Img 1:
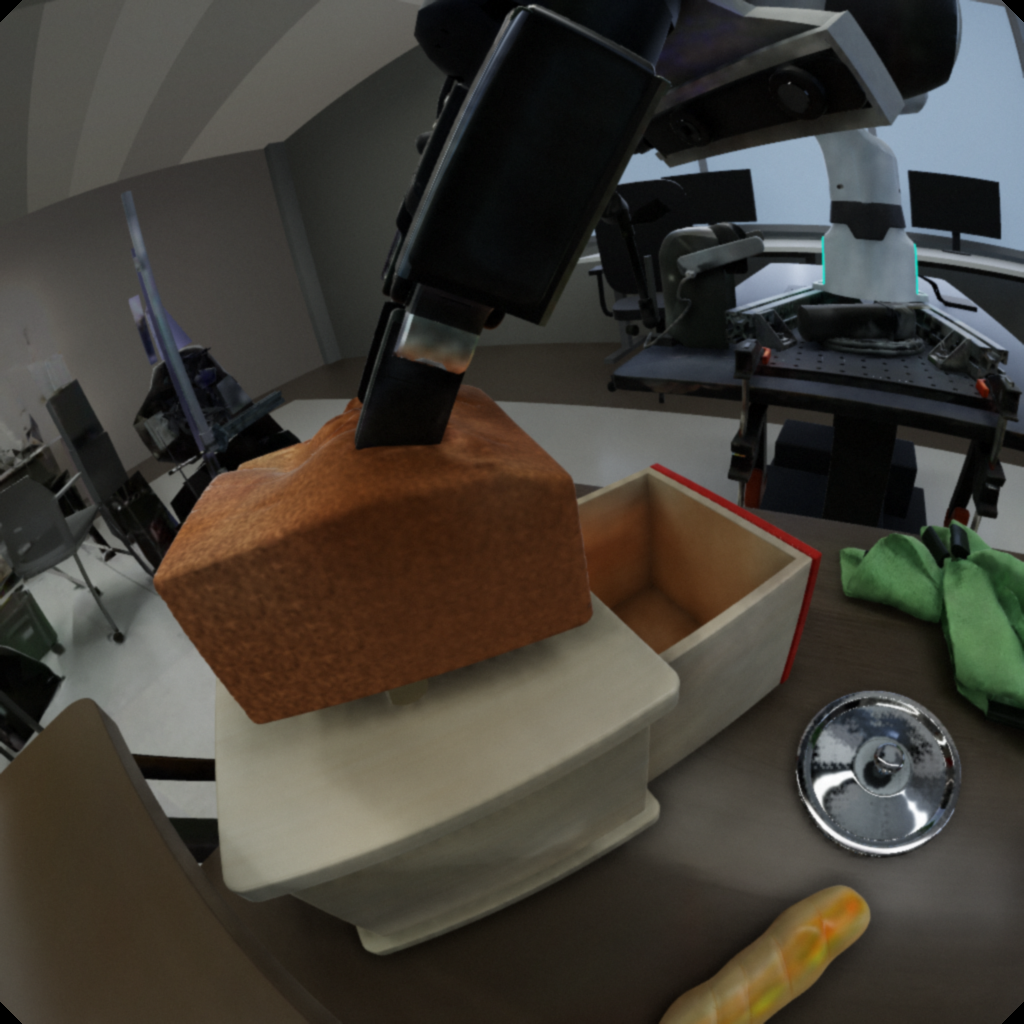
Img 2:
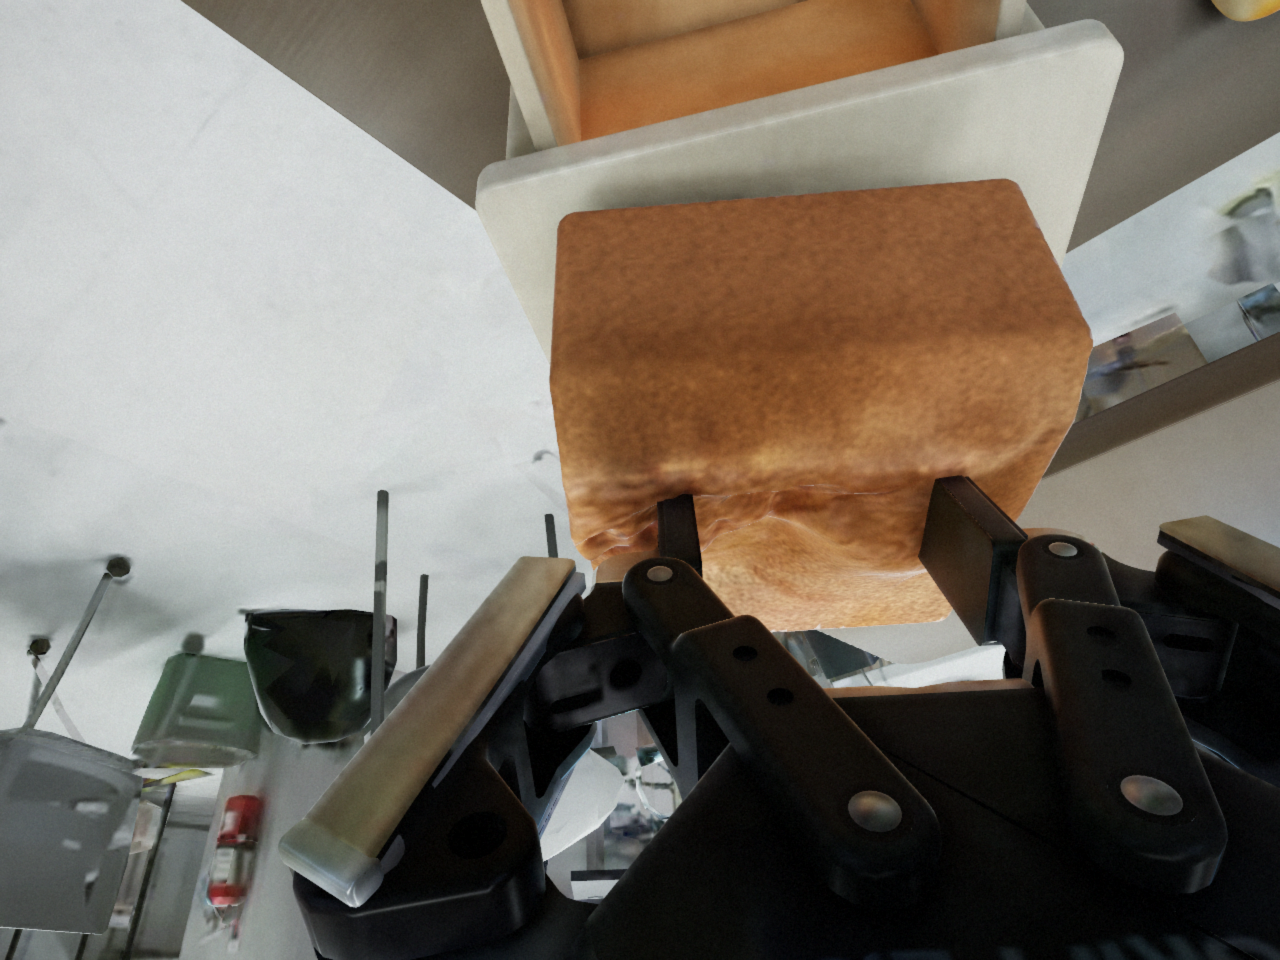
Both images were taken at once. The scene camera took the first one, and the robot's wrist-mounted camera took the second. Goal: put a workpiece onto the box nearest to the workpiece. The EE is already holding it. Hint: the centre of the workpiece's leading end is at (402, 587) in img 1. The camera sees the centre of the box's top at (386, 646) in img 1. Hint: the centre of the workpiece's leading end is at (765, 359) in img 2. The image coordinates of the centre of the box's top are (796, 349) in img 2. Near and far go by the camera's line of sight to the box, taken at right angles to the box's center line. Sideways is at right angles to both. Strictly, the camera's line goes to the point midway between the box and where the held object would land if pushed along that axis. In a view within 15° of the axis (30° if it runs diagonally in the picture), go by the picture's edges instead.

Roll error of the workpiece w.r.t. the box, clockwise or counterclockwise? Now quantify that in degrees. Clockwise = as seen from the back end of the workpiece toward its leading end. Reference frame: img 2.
Clockwise, 9°

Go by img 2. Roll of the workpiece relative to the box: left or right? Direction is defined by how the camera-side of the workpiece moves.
Right

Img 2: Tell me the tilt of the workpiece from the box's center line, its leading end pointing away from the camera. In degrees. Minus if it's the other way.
1

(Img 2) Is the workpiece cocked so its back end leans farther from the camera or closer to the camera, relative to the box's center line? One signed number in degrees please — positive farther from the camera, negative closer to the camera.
-1

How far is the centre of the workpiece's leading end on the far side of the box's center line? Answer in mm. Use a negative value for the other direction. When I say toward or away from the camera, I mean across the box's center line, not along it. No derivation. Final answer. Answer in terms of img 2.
-15

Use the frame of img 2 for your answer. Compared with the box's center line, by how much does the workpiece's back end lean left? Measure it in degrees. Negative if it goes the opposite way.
1

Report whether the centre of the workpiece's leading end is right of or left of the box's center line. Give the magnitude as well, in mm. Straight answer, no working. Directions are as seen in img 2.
Left, 9 mm

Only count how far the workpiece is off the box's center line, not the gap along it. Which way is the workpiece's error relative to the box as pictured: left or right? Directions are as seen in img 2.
Left

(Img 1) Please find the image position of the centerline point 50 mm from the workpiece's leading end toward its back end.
(355, 466)

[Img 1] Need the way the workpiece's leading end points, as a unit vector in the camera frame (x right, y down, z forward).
[0.19, 0.84, 0.50]

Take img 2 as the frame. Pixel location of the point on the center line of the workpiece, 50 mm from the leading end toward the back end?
(792, 512)

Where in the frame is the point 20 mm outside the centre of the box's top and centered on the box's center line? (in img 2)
(808, 400)

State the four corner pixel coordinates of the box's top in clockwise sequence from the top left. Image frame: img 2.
(464, 193), (1138, 33), (1008, 449), (618, 513)

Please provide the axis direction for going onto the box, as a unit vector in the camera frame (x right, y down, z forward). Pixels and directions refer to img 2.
[-0.06, -0.83, 0.56]

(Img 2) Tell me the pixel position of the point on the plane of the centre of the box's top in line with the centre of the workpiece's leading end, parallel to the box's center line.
(758, 322)

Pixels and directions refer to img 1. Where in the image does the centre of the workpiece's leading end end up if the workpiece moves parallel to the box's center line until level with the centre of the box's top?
(414, 615)
